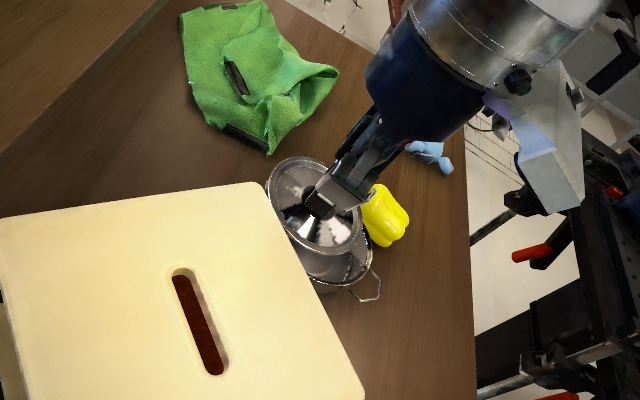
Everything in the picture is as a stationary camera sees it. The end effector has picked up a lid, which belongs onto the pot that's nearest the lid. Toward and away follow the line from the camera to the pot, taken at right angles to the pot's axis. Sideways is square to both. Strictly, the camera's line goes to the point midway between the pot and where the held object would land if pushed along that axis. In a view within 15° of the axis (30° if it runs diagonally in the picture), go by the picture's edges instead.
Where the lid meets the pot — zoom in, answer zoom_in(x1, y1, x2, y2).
zoom_in(160, 90, 420, 350)
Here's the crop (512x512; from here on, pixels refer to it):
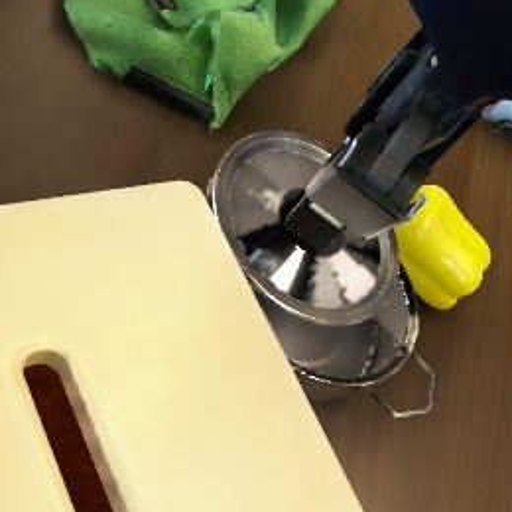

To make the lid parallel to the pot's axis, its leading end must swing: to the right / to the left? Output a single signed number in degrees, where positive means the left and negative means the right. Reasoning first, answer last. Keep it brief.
Leading end at [307, 226]
10 mm back along its center line: [319, 215]
If it were straight, that would be at [317, 214]
The difference has a component of 2.4 px to the right
At about 2.27 px/mm, that's 2.4 / 2.27 = 1.1 mm
Its top leans asin(1.1 / 10) = 6° that way, so its leading end points to the left
=> -6

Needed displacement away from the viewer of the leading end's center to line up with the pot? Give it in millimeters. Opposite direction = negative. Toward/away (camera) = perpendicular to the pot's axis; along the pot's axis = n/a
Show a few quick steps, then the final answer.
Leading end at [307, 226], pot at [326, 284]
Gap along the axis ≈ 15.0 mm
Pushed straight on, it lands at [292, 244]
Its miss has a component of 7.9 px away from the viewer
Scale that way ≈ 1.59 px/mm
Offset = 7.9 / 1.59 = 5.0 mm
=> -5.0

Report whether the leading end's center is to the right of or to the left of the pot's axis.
Left

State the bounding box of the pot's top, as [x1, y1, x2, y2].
[224, 194, 418, 386]

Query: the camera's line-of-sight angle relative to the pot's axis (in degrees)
43

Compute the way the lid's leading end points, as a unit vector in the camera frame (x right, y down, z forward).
[-0.54, 0.48, 0.69]

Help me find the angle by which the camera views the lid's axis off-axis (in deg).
46

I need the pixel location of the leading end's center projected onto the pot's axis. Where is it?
[342, 267]
